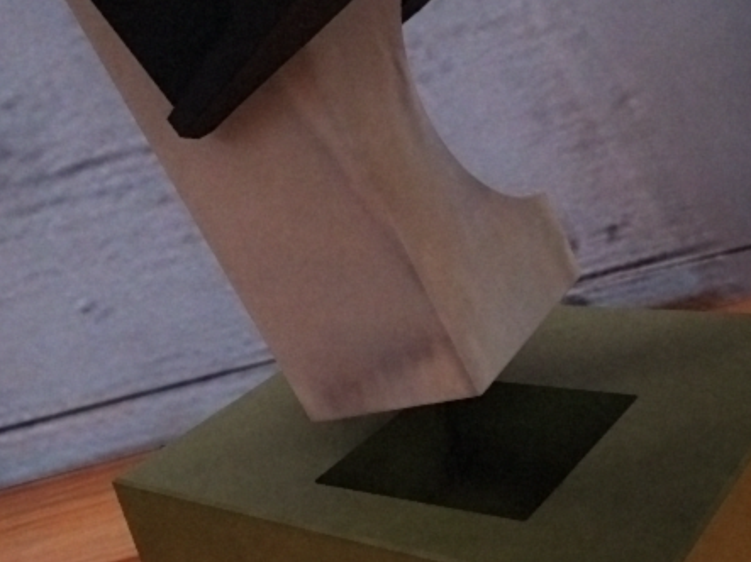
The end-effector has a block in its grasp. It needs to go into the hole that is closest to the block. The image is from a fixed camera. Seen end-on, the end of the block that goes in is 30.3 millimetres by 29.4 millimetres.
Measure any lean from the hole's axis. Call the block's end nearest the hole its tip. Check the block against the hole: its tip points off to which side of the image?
Right

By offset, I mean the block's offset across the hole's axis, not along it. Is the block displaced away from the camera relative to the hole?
Yes

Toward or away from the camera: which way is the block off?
Away from the camera

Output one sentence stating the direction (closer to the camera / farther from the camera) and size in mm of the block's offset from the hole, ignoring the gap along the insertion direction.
The block is 7.5 mm farther from the camera.

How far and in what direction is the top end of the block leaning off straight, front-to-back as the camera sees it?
2° away from the camera

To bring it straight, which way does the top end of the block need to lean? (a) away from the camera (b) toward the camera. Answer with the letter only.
b

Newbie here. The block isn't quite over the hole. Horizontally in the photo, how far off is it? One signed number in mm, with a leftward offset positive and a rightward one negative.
+1.7 mm

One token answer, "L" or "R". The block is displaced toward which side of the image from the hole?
L

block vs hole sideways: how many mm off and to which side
1.7 mm, left
